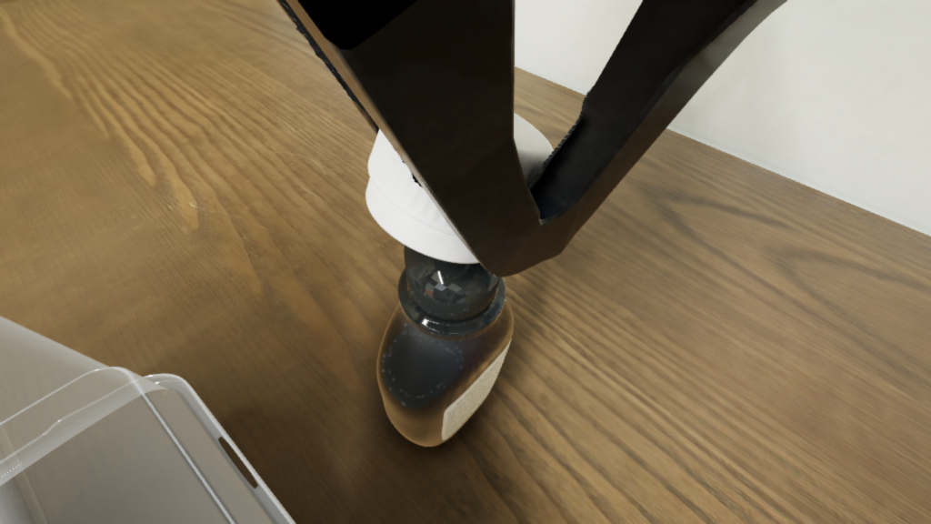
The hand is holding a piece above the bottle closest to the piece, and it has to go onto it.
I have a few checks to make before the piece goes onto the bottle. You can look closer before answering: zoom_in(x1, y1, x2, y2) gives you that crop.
zoom_in(310, 140, 530, 360)
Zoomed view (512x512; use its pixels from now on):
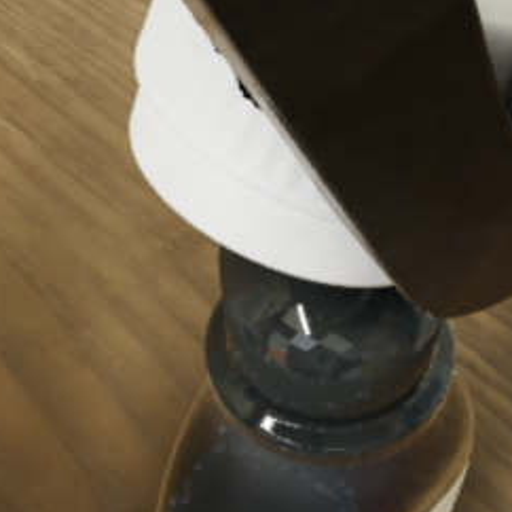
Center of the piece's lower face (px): (297, 175)
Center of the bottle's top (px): (336, 256)
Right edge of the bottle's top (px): (454, 261)
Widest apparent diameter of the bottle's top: 234 px
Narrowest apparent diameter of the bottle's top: 178 px
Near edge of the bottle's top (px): (335, 355)
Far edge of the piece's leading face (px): (293, 96)
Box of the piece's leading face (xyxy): [128, 82, 446, 290]
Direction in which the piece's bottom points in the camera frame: [-0.39, 0.73, 0.57]
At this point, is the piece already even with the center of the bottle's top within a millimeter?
No
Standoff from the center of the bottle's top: 1.40 cm
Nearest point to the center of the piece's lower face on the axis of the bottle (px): (343, 154)
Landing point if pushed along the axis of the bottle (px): (296, 277)
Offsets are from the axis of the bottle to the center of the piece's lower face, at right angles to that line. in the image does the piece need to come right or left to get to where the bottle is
right
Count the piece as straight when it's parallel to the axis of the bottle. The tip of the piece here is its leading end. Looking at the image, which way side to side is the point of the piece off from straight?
Left
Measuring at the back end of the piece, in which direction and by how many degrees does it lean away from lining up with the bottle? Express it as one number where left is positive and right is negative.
-19°
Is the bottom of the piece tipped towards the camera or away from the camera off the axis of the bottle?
Towards
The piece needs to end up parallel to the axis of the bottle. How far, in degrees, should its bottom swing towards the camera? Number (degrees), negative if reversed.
-13
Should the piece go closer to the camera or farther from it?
Farther
